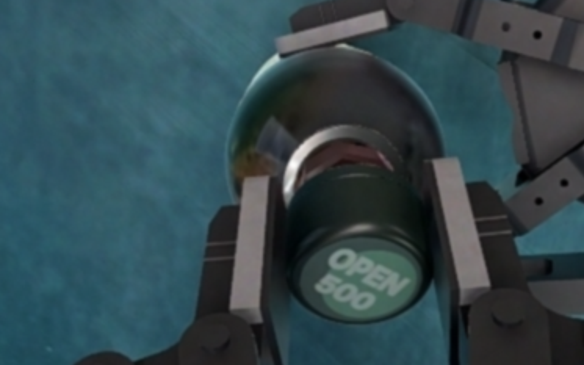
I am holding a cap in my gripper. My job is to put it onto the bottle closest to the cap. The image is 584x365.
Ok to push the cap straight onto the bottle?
Not yet. Swing the cap's back end 27.5 degrees toward the top of the picture, pivoting on its leading end. Then guide it straight on.

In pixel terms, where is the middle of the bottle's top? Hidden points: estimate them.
[350, 205]

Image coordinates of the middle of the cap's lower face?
[355, 217]

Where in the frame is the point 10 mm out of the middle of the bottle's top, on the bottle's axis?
[353, 216]

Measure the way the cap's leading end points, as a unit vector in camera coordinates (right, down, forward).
[-0.02, -0.68, 0.74]

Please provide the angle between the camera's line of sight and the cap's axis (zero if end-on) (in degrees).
42.1 degrees

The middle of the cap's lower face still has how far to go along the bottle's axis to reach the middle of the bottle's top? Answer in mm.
Hard to tell from nearly end-on: about 0 to 13 mm. A look from the side would settle it.

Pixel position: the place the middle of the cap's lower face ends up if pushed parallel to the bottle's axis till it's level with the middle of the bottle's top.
[351, 206]

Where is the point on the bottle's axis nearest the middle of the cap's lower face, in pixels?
[353, 216]
